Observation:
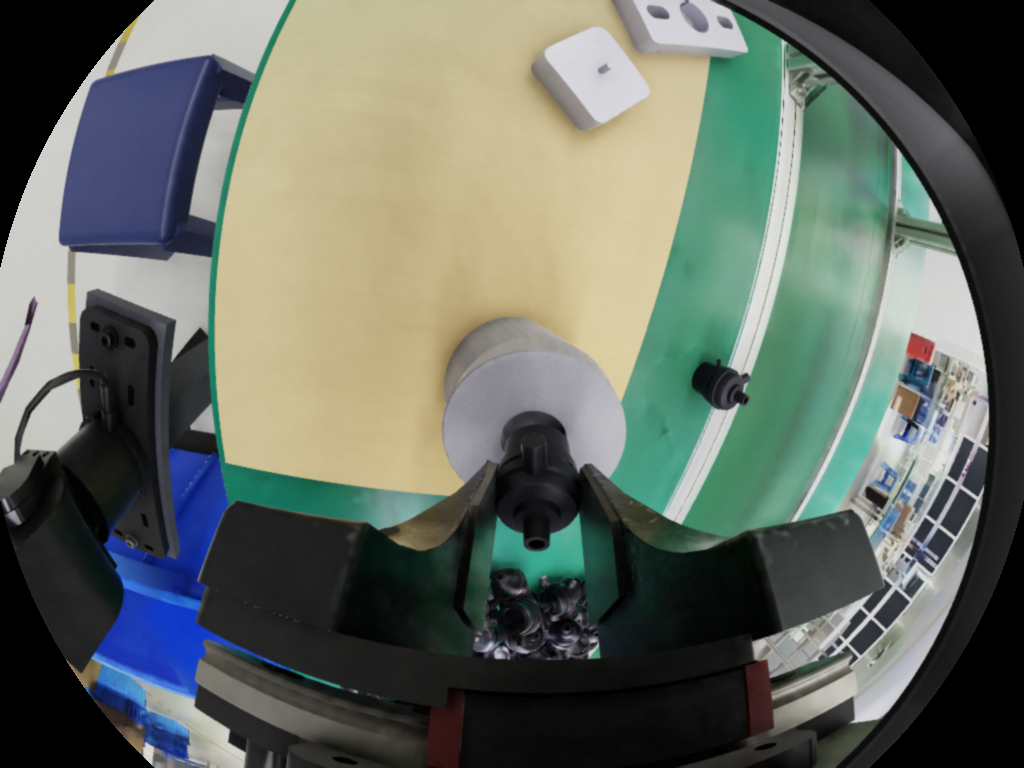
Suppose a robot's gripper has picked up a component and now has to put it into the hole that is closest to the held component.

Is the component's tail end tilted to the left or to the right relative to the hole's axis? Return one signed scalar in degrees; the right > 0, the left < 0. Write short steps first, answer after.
Leading end at (537, 449)
50 mm back along its center line: (536, 543)
If it were straight, that would be at (535, 527)
The difference has a component of 2.1 px to the right
At about 3.0 px/mm, that's 2.1 / 3.0 = 0.7 mm
Its tail end leans asin(0.7 / 50) = 1° that way, so its leading end points to the left
So: 1
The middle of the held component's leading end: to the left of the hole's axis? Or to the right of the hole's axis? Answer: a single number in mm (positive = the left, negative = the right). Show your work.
Leading end at (537, 449), hole at (533, 440)
Gap along the axis ≈ 4.8 mm
Pushed straight in, it lands at (537, 444)
Its miss has a component of 4.0 px to the right
Scale that way ≈ 2.2 px/mm
Offset = 4.0 / 2.2 = 1.8 mm
So: -1.8
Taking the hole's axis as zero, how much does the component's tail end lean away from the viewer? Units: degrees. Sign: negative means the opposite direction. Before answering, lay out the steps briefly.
Leading end at (537, 449)
50 mm back along its center line: (536, 543)
If it were straight, that would be at (535, 527)
The difference has a component of 17.5 px away from the viewer
At about 2.08 px/mm, that's 17.5 / 2.08 = 8.4 mm
Its tail end leans asin(8.4 / 50) = 10° that way, so its leading end points toward the viewer
So: 10
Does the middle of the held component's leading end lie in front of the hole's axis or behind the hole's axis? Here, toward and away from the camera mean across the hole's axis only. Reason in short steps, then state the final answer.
Leading end at (537, 449), hole at (533, 440)
Gap along the axis ≈ 4.8 mm
Pushed straight in, it lands at (537, 444)
Its miss has a component of 3.4 px away from the viewer
Scale that way ≈ 1.9 px/mm
Offset = 3.4 / 1.9 = 1.8 mm
So: Behind
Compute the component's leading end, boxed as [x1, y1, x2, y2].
[505, 424, 569, 472]
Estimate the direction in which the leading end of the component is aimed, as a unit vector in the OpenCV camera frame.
[0.06, -0.50, 0.86]
